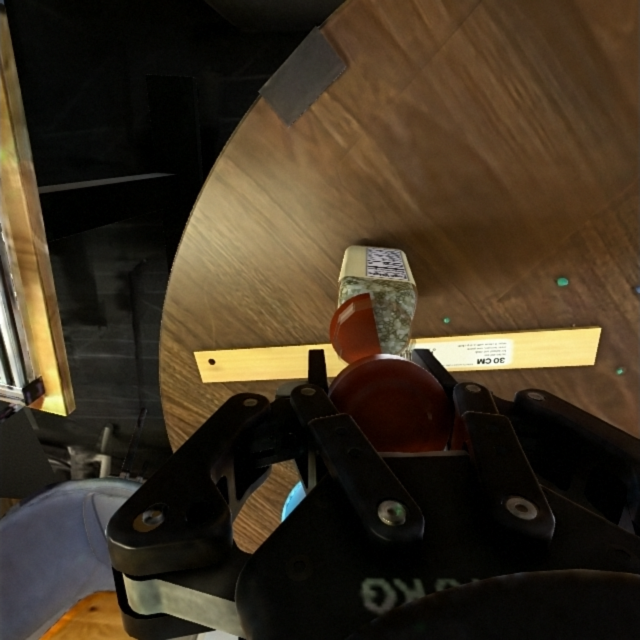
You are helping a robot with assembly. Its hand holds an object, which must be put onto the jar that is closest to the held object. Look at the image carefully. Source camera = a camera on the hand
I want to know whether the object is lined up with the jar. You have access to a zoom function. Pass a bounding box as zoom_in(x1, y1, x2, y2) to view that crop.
zoom_in(270, 300, 500, 530)
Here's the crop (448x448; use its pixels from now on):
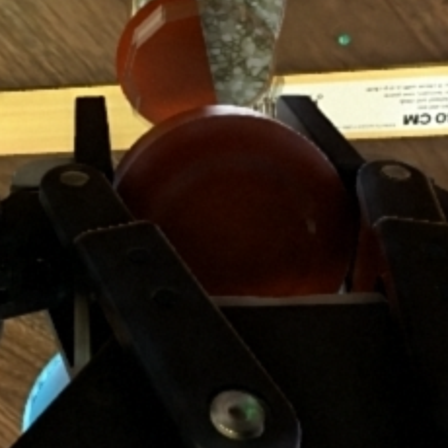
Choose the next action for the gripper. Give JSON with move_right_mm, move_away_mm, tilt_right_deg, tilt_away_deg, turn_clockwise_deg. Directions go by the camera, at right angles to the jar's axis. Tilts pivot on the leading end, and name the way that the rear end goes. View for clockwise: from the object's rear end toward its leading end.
{"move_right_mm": -1.7, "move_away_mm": -6.7, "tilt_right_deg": -10, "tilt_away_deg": 21, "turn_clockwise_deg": 0}
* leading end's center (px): [217, 219]
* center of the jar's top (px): [202, 82]
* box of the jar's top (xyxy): [124, 9, 284, 149]
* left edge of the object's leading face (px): [101, 227]
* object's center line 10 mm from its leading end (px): [228, 236]
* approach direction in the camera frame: [0.11, -0.42, 0.90]
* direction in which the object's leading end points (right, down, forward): [-0.04, -0.06, 1.00]
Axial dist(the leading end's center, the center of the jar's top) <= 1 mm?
no
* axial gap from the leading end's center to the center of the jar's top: 43.4 mm
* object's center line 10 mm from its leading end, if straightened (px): [219, 255]
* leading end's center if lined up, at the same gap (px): [206, 191]
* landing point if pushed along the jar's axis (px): [211, 106]
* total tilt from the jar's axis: 23.5 deg
